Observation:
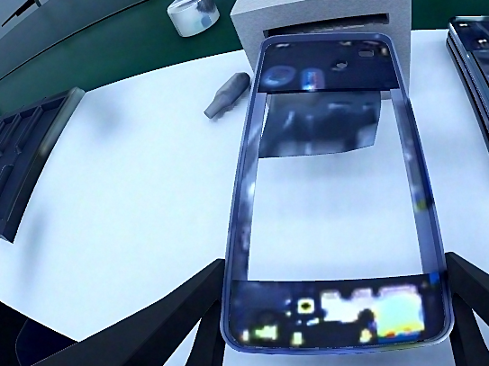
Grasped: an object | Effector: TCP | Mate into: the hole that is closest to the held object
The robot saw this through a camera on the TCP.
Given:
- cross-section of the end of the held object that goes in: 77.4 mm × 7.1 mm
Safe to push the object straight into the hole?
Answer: No. Turn the object 8° counterclockwise, as seen from its back end. Move the object 3.9 mm closer to the camera. Then slide it straight in.
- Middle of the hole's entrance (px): [325, 25]
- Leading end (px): [326, 37]
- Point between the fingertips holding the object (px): [335, 272]
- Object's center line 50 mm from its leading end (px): [328, 92]
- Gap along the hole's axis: 7.5 mm
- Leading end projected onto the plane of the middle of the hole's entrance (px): [326, 30]
